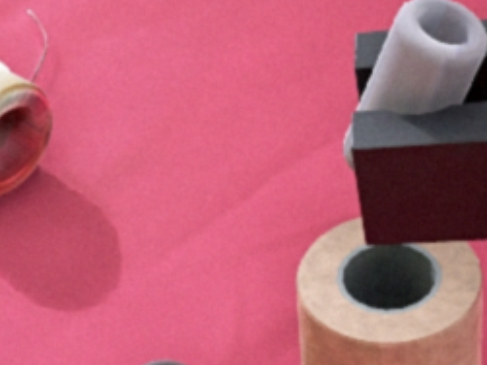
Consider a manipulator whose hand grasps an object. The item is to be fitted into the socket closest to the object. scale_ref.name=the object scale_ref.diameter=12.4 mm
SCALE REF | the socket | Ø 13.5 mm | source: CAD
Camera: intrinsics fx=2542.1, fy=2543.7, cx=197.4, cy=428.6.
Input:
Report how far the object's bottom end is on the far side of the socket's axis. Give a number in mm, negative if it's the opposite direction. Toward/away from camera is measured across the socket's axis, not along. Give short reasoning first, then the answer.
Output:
Lower end at [384, 161], socket at [389, 276]
Gap along the axis ≈ 24.4 mm
Pushed straight in, it lands at [387, 289]
Its miss has a component of 12.6 px towards the camera
Scale that way ≈ 4.95 px/mm
Offset = 12.6 / 4.95 = 2.5 mm
Answer: -2.5

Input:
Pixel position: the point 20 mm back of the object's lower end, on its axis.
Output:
[432, 53]

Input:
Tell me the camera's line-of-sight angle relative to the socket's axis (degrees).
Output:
45°

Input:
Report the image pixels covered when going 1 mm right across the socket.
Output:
7.0

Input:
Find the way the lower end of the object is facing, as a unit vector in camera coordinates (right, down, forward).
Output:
[-0.26, 0.63, 0.73]

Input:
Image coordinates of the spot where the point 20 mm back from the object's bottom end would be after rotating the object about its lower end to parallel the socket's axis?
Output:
[381, 47]
